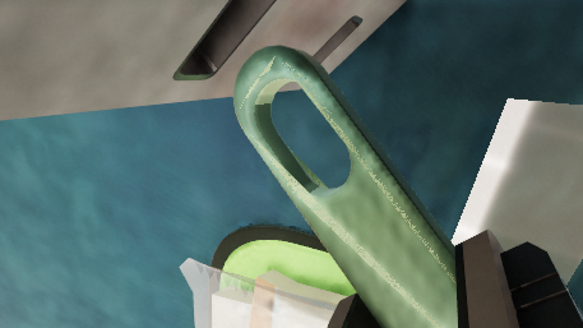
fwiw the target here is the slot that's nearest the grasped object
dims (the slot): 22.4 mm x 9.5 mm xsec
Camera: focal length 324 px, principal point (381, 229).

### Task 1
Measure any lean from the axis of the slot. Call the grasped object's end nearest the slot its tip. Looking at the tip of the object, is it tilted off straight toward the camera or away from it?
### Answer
Away
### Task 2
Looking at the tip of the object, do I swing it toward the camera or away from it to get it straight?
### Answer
Toward
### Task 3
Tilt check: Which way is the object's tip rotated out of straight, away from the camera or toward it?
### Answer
The tip is rotated 2° away from the camera.
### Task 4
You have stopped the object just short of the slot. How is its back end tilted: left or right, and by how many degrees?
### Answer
Left, 4°
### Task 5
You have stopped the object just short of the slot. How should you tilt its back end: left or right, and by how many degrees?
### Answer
Right, 4°
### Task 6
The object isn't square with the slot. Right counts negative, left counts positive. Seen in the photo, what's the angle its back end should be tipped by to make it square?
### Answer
-4°
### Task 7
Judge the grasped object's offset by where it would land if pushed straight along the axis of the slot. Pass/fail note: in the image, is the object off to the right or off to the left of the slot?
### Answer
Off to the right
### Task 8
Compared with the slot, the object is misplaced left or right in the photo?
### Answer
Right
